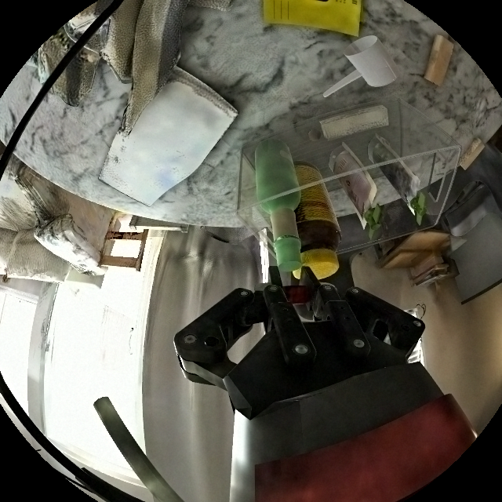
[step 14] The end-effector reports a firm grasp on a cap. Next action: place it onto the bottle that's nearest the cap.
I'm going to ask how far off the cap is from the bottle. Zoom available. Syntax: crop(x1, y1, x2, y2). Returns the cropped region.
crop(220, 220, 320, 320)
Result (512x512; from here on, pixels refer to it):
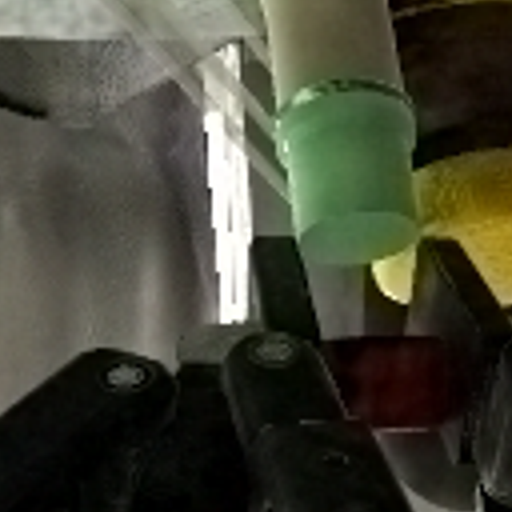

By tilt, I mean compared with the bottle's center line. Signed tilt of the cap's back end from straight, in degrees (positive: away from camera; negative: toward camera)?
+14°

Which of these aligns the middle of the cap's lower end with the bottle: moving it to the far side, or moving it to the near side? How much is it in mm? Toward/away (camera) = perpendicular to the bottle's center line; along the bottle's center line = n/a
13 mm to the far side

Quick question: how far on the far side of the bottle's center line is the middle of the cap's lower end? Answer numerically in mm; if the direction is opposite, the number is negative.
-13

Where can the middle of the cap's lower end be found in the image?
(367, 343)

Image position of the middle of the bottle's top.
(358, 239)

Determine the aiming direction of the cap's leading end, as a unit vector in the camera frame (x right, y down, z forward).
[0.00, -0.96, 0.27]

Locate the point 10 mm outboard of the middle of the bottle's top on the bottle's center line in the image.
(365, 293)

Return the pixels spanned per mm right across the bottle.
5.8

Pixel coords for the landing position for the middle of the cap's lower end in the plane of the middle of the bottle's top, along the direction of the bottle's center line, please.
(351, 207)

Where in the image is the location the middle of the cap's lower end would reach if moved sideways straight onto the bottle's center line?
(373, 369)
